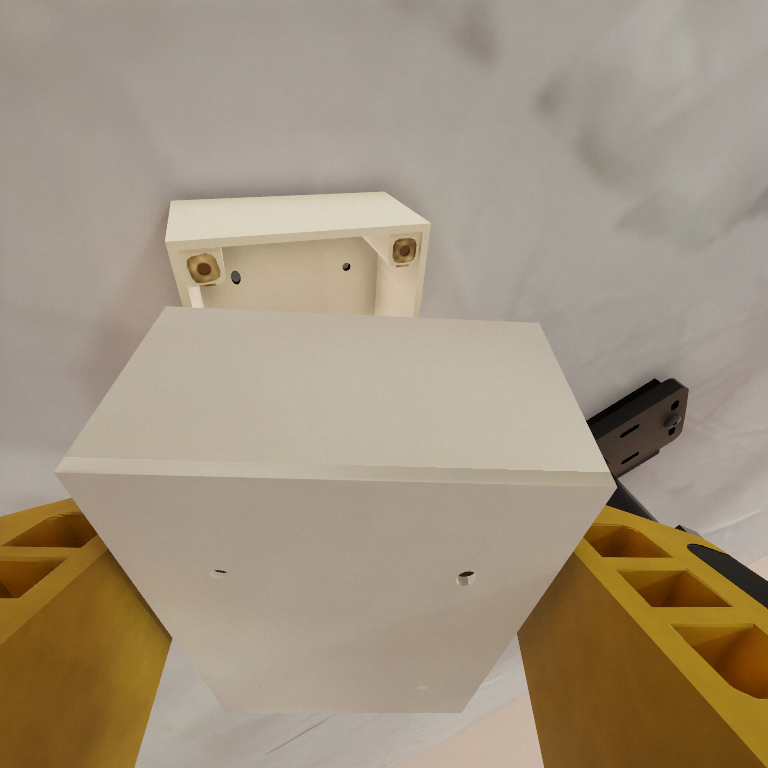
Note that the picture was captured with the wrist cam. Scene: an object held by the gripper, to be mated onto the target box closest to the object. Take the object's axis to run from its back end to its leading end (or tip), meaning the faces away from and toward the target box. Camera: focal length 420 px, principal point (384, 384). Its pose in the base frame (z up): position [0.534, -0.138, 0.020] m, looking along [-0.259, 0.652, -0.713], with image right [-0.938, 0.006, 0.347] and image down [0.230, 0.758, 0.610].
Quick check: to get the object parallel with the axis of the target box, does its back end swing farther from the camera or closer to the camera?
farther

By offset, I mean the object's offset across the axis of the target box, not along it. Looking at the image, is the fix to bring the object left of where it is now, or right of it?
The fix is to bring it right.

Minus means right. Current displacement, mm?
0.9 mm

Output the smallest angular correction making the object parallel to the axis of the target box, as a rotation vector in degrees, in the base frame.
[0, -20, 0]

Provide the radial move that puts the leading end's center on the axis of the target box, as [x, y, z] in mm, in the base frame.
[-0.9, -0.1, 0.0]

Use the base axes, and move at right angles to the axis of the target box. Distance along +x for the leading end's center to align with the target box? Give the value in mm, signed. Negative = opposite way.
-0.9

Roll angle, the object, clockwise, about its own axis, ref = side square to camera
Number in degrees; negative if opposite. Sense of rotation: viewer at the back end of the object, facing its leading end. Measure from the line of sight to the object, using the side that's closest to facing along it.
-1.2

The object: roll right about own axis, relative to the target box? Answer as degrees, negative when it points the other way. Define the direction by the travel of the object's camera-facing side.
-0.1

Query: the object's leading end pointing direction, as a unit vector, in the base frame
[-0.34, 0.01, -0.94]

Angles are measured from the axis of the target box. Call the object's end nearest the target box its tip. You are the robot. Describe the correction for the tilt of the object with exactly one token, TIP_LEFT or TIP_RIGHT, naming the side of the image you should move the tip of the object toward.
TIP_LEFT

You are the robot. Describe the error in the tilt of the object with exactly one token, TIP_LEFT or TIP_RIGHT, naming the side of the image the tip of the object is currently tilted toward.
TIP_RIGHT

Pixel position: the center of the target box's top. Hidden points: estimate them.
(319, 395)

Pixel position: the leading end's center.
(353, 494)

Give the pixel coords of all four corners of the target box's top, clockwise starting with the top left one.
(163, 241), (431, 222), (399, 475), (240, 517)

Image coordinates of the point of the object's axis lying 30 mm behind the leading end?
(346, 614)

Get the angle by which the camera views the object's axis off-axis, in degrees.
55.1 degrees

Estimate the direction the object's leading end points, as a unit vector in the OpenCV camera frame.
[-0.01, -0.65, 0.76]

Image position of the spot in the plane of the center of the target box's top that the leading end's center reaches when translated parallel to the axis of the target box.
(316, 396)

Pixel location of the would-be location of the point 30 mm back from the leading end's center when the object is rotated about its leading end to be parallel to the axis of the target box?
(394, 605)

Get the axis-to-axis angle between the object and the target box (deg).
19.6 degrees
